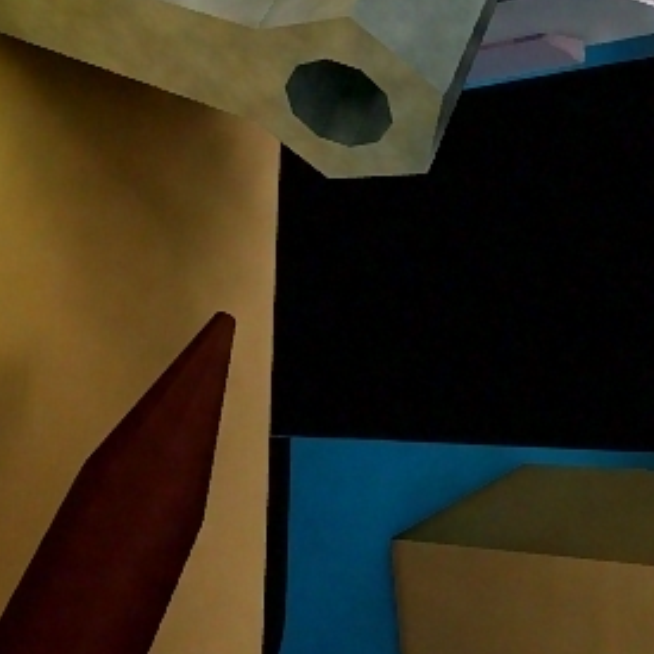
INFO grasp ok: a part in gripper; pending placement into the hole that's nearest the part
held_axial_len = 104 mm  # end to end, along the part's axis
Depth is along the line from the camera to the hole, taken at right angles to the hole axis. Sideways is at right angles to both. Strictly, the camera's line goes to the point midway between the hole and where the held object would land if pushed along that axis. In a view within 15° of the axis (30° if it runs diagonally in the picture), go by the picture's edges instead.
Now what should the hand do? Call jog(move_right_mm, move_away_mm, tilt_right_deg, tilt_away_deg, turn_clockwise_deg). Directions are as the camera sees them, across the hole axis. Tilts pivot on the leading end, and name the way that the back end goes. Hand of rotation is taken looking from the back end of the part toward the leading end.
jog(-0.1, 1.6, -2, 5, 0)
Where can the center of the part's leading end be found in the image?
(225, 319)
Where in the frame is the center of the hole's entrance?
(338, 104)
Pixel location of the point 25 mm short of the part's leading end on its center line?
(87, 606)
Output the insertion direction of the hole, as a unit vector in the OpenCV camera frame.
[0.33, -0.66, 0.67]
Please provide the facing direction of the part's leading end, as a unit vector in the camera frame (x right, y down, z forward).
[0.27, -0.62, 0.74]
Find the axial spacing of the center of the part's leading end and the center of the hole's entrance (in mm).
29 mm
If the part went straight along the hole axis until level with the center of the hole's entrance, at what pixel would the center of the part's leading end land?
(343, 95)
